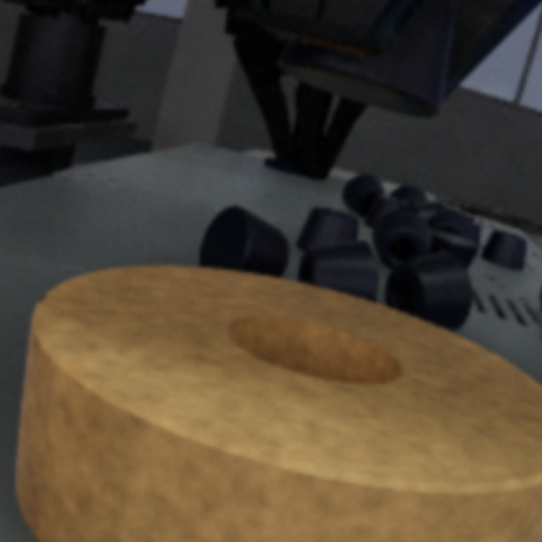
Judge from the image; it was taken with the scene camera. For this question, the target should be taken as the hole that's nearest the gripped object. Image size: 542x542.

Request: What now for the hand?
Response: Tilt the gripped object's top 3° to the left and 7° toward the viewer, pivoting on its bottom. Move the gripped object 2.8 mm to the right and 6.3 mm toward the viewer. Then push it straight in.
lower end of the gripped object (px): [357, 91]
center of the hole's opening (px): [315, 347]
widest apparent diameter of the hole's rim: 181 px
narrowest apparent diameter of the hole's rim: 53 px
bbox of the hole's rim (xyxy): [226, 316, 402, 384]
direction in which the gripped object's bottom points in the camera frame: [-0.31, 0.91, 0.28]
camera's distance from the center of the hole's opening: 9.0 cm

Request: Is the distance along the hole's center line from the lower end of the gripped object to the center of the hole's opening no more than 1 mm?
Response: no
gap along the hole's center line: 27.6 mm
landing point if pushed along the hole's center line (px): [294, 326]
